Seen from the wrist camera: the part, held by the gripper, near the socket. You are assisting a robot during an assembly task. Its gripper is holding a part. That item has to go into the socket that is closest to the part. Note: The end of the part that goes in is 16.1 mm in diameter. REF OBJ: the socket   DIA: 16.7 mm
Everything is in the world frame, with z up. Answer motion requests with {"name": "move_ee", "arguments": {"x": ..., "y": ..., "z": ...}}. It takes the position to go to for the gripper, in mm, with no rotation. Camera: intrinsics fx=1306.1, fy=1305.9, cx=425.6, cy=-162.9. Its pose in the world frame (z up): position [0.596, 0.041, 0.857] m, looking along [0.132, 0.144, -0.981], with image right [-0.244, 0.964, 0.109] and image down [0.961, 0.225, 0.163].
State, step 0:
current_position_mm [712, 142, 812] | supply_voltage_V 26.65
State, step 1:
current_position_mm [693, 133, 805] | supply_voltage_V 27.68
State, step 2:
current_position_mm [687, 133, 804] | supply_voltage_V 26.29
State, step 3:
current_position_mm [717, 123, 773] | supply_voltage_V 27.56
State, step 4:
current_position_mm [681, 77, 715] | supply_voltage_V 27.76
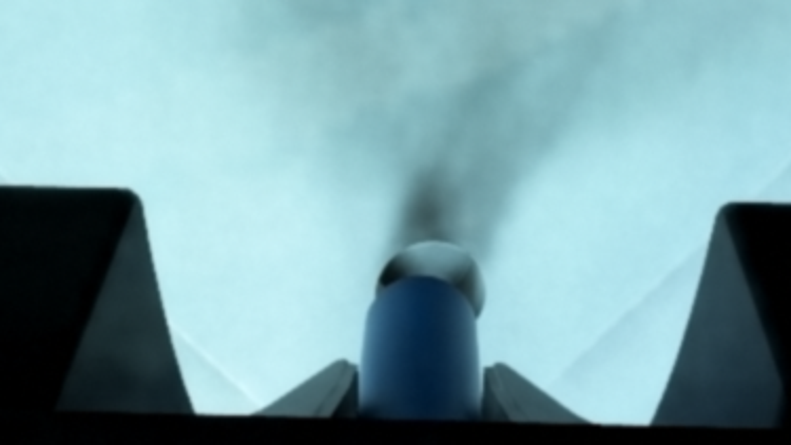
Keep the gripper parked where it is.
{"name": "move_ee", "arguments": {"x": 681, "y": 77, "z": 715}}
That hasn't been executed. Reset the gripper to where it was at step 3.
{"name": "move_ee", "arguments": {"x": 717, "y": 123, "z": 773}}
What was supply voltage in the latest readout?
27.76 V
